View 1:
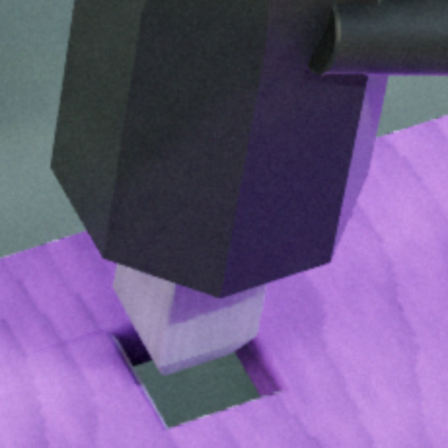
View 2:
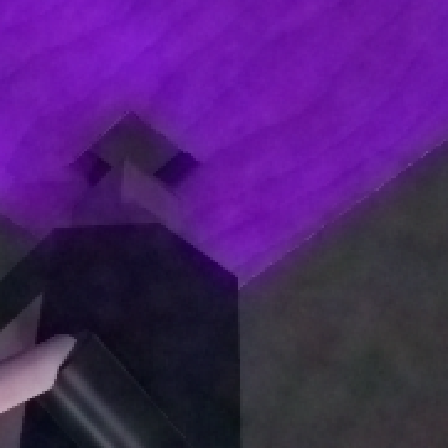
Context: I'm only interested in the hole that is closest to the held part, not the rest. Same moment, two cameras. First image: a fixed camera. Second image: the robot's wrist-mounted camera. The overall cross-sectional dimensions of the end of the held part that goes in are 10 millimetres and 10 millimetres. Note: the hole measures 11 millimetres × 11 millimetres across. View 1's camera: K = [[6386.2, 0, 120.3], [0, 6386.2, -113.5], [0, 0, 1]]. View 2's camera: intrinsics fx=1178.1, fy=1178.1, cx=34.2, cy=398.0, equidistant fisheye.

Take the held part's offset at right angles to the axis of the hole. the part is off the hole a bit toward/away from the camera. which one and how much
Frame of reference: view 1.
away, 1 mm
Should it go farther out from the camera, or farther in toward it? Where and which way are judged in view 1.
Farther in toward the camera, 1 mm.
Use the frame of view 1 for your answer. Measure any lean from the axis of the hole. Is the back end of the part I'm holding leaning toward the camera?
Yes.
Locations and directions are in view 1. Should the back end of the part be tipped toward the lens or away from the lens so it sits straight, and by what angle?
Away from the lens, 2.1°
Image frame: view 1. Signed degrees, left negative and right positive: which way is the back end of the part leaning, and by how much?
+3.8°
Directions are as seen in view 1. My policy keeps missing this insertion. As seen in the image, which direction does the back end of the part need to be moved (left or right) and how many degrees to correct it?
Left, 3.8 degrees
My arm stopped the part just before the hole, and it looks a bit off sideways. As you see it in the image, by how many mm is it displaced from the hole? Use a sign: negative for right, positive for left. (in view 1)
+2 mm
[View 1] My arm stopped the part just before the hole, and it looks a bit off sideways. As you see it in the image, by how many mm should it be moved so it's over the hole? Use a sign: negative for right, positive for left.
-2 mm
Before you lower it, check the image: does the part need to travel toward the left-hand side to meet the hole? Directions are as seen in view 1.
No
